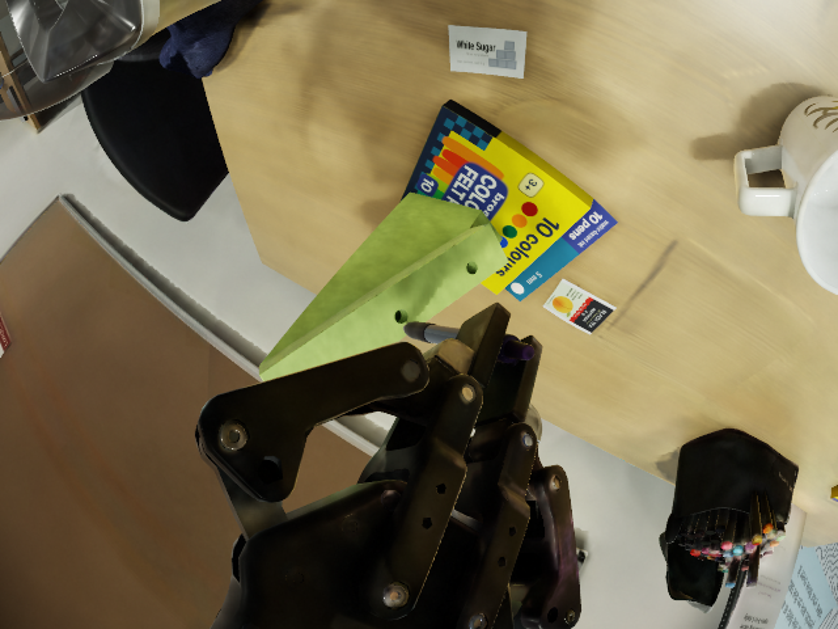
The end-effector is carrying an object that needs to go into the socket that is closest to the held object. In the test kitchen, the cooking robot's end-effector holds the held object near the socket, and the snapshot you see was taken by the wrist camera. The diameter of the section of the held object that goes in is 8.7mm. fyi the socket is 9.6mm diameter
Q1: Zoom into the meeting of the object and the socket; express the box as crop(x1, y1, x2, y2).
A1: crop(350, 260, 490, 400)
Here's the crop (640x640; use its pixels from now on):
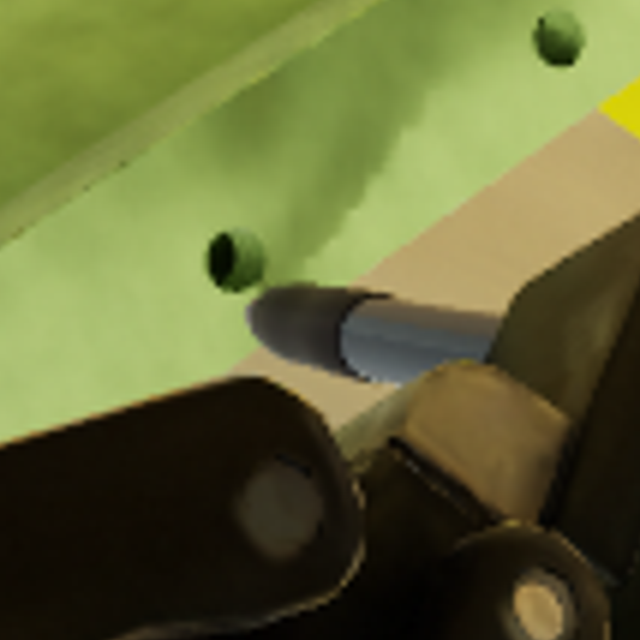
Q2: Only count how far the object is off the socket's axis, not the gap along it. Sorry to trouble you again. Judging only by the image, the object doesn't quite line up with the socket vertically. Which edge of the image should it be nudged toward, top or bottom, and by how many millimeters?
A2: Top, 7.2 mm
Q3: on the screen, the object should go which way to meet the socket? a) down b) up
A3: b
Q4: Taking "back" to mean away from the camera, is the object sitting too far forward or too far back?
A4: too far back
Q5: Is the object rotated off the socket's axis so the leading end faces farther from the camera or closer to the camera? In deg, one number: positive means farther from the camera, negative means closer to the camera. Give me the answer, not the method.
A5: 6
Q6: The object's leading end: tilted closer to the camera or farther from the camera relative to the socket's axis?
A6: farther
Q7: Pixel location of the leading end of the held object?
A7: [255, 313]
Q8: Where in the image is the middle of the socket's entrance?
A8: [236, 260]
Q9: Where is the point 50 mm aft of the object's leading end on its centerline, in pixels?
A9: [372, 338]
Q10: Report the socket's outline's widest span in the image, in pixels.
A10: 65 px
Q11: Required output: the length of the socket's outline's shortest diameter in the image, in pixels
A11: 61 px
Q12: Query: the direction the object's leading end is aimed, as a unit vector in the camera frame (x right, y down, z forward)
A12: [-0.31, -0.02, 0.95]
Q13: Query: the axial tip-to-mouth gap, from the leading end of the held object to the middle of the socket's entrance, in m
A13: 0.0024 m
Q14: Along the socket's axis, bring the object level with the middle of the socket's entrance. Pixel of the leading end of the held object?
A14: [249, 312]
